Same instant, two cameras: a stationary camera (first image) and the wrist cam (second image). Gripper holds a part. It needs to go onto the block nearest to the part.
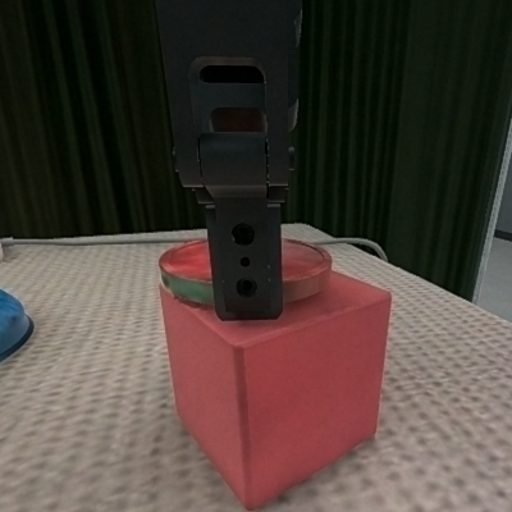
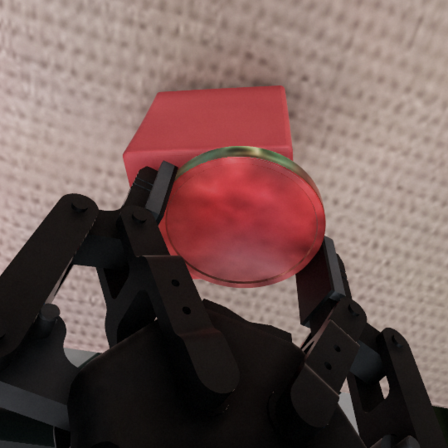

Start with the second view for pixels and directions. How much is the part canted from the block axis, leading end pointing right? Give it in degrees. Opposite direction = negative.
1
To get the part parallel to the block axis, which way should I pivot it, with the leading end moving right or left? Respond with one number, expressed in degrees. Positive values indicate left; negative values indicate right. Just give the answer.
1
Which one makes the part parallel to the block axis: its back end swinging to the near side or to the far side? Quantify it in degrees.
Near side, 1°
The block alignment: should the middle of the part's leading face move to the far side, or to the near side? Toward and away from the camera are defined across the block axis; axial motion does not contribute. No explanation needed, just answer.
Far side
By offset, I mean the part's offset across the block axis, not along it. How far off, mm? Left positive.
-11.6 mm
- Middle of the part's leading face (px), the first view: (248, 273)
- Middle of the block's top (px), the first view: (271, 285)
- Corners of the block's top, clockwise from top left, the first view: (153, 279), (290, 253), (397, 290), (235, 344)
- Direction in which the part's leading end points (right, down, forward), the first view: [-0.03, 0.92, 0.39]
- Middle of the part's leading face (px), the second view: (242, 216)
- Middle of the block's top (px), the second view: (215, 220)
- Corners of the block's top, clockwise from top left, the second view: (120, 153), (293, 144), (296, 277), (151, 283)
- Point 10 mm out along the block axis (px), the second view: (213, 235)
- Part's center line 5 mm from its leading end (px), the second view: (241, 223)
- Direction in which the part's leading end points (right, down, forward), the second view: [0.03, -0.51, 0.86]
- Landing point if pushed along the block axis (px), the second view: (242, 213)
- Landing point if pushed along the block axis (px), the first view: (248, 279)
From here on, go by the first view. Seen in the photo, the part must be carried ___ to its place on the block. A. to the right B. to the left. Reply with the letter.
A
